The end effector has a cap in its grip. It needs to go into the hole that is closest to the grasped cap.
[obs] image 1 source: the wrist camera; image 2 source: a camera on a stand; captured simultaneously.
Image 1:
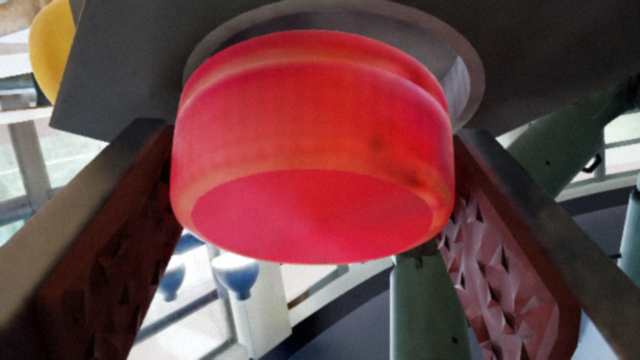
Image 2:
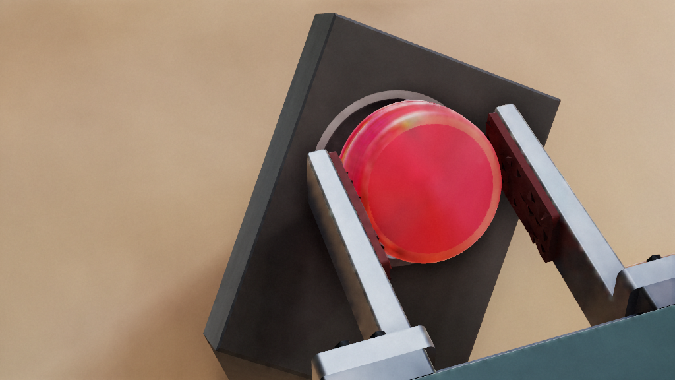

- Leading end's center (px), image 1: (314, 126)
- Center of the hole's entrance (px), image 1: (332, 107)
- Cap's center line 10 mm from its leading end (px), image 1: (313, 182)
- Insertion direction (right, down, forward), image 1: [0.01, -0.92, 0.40]
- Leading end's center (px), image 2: (410, 177)
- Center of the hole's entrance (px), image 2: (396, 178)
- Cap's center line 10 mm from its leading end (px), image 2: (422, 184)
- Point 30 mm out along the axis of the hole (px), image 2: (430, 191)
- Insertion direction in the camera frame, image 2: [-0.24, -0.11, 0.96]
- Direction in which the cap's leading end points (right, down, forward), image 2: [-0.26, -0.18, 0.95]
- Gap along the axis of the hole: 4 mm
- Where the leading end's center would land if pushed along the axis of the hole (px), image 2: (406, 175)
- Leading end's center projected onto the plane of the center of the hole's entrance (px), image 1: (314, 106)
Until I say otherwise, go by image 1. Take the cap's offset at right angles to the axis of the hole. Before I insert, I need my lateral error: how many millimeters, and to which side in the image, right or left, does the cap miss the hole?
3 mm, left
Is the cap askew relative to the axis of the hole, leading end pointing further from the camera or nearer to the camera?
Further
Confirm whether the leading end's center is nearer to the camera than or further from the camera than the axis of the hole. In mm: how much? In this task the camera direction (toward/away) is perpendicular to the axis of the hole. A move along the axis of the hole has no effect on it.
0 mm
